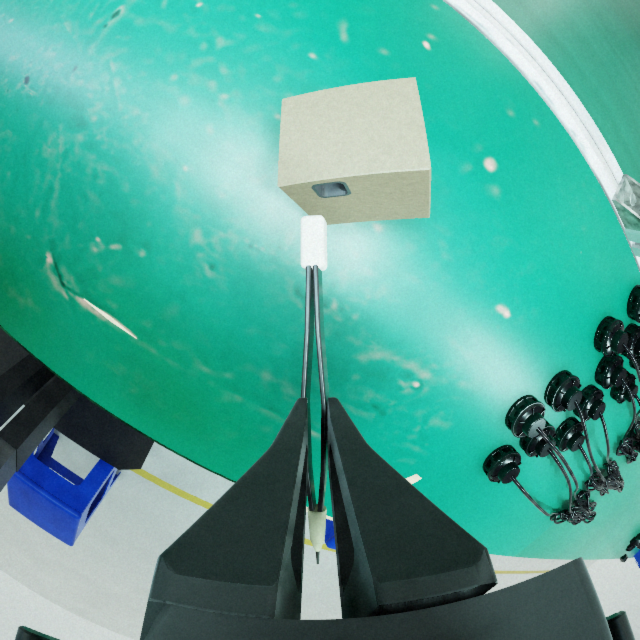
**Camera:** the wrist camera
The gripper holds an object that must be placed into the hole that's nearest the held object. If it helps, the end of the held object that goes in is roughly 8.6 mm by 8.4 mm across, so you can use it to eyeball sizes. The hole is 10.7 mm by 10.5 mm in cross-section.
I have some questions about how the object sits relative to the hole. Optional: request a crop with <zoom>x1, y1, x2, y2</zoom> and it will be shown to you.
<zoom>220, 150, 390, 320</zoom>
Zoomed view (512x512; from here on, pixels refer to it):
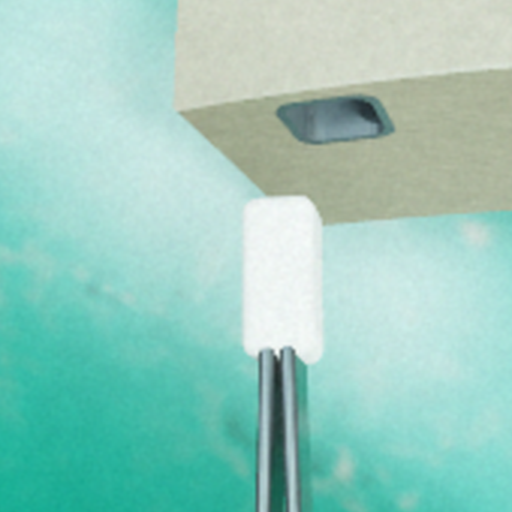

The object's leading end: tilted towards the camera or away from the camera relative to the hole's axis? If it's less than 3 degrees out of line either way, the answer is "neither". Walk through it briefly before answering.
If it were straight, the object would be seen about 70° from end-on
It's seen about 71° from end-on
Its rear end leans 71 - 70 = 1° away from the camera, so its leading end points towards the camera
Final answer: neither

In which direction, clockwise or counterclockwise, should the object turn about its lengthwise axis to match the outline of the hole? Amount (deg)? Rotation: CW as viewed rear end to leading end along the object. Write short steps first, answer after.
Across its leading end, its midline runs from (248, 207) to (317, 202)
Matched to the hole, that would run from (249, 208) to (316, 200)
So it's rolled about 8° clockwise
Final answer: 8 degrees counterclockwise

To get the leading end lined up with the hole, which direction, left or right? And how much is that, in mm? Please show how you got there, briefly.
Leading end at (282, 204), hole at (336, 120)
Gap along the axis ≈ 11.2 mm
Pushed straight in, it lands at (282, 119)
Its miss has a component of 53.7 px left
Scale that way ≈ 8.24 px/mm
Offset = 53.7 / 8.24 = 6.5 mm
Final answer: 6.5 mm right
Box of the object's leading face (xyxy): [240, 190, 323, 217]
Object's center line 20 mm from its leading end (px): (283, 369)
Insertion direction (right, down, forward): [0.00, -1.00, 0.03]
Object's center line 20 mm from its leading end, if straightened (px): (282, 369)
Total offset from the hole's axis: 6.5 mm
